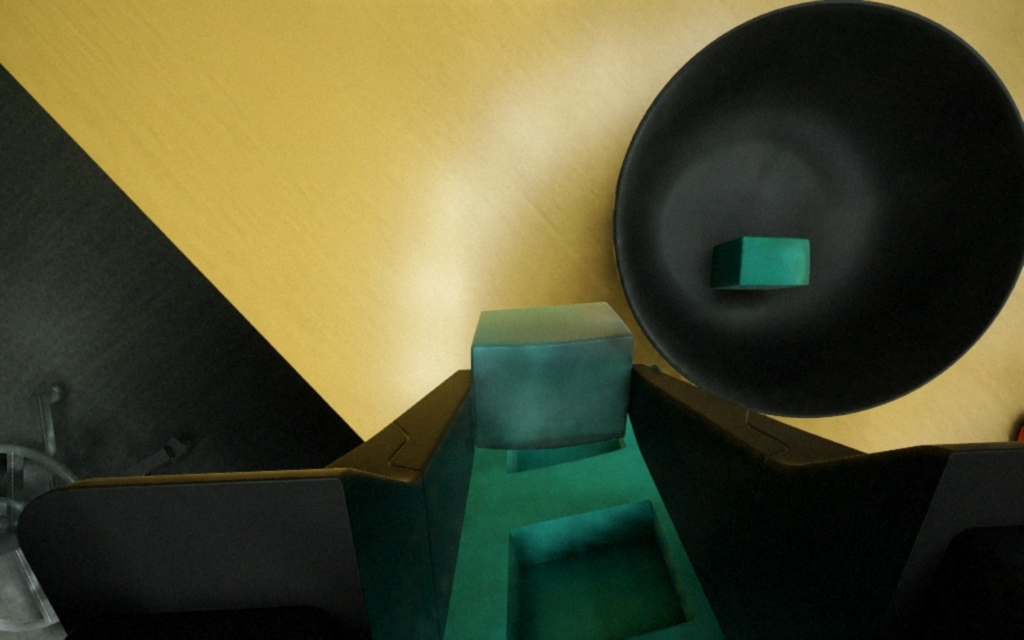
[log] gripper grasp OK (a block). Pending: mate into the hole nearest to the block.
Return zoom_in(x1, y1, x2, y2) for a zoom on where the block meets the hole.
zoom_in(410, 170, 880, 640)
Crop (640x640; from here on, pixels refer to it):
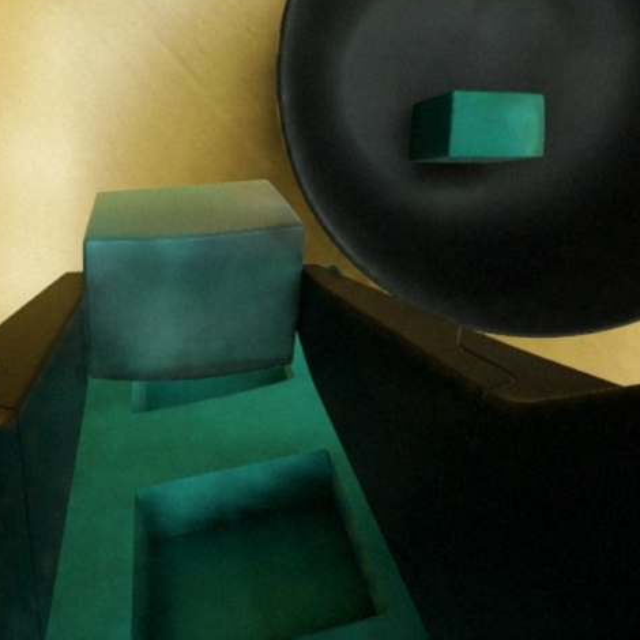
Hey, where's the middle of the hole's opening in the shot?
(242,542)
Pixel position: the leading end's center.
(185,337)
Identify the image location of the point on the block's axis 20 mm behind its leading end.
(184,251)
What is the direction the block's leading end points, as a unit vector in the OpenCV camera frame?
[0.04, 0.95, 0.31]
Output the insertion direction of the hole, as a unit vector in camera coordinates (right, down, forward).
[0.23, 0.91, 0.35]
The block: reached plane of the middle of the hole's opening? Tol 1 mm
No
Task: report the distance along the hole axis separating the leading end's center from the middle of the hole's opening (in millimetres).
35.4 mm
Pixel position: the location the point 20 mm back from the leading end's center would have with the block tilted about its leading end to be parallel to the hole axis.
(165,255)
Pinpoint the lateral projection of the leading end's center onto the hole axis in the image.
(208,403)
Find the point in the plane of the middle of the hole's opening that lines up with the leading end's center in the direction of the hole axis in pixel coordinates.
(216,461)
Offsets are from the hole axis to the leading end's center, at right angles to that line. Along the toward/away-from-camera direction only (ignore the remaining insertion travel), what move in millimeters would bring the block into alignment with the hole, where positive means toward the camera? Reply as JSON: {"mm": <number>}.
{"mm": 22.0}
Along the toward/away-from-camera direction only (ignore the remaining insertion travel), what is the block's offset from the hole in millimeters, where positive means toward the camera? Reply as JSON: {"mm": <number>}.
{"mm": -22.0}
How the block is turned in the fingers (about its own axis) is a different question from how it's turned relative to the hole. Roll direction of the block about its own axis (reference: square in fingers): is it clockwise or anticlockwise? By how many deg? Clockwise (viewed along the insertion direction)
Clockwise, 1°
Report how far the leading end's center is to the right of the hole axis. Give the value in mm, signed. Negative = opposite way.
-1.2
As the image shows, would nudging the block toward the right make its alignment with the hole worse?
No
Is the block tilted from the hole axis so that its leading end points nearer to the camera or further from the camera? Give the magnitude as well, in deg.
Nearer, 2°
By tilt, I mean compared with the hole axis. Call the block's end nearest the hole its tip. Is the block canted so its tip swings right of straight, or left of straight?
Left
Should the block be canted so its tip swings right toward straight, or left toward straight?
Right
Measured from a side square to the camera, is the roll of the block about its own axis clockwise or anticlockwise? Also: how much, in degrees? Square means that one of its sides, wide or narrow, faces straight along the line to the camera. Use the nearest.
Anticlockwise, 5°
